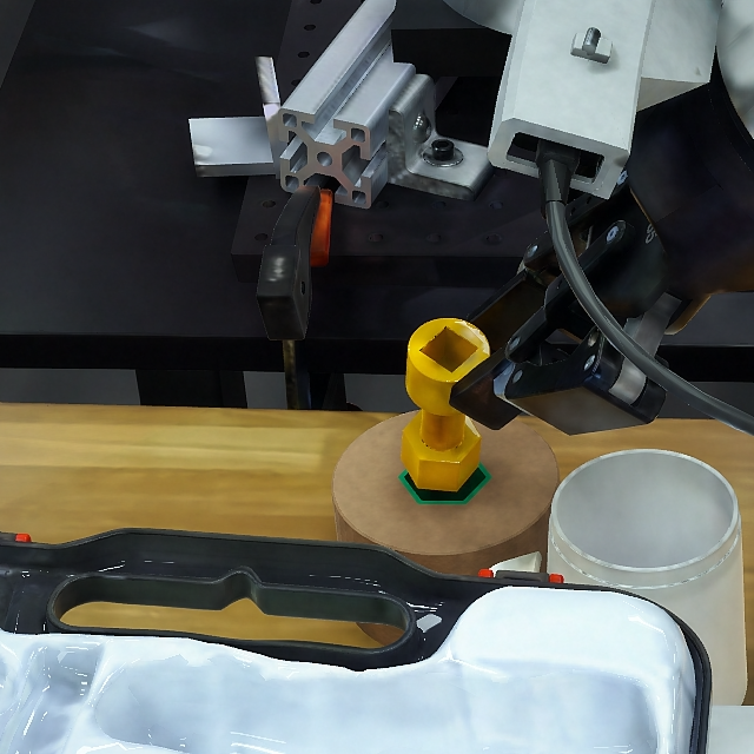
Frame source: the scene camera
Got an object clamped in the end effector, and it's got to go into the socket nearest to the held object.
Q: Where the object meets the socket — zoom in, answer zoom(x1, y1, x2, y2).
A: zoom(240, 180, 610, 550)
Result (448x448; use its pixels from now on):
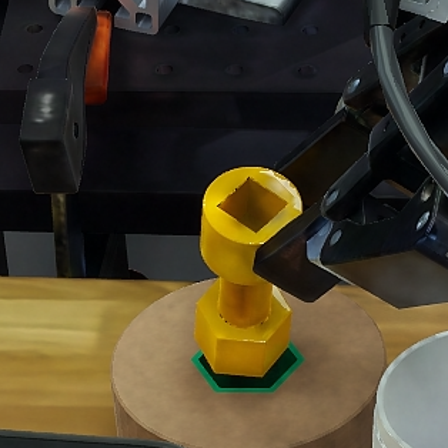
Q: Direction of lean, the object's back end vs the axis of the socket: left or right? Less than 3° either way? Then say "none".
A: right
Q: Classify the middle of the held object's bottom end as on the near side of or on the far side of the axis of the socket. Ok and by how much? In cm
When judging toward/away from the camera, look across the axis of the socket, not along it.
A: 0.0 cm
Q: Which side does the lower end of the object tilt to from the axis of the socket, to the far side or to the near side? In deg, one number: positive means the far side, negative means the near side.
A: 14
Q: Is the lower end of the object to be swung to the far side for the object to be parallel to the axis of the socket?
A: no
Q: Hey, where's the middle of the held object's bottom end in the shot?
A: (241, 342)
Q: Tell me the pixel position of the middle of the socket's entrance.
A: (247, 359)
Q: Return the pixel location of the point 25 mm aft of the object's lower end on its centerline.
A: (246, 292)
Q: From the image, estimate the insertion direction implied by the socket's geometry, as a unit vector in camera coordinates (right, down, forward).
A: [0.08, 0.78, 0.62]
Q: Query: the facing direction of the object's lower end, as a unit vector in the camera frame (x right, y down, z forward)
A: [-0.04, 0.62, 0.78]
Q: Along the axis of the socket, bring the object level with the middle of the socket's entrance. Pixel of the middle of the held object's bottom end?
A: (242, 359)
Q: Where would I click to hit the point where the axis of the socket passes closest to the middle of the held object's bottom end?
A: (246, 342)
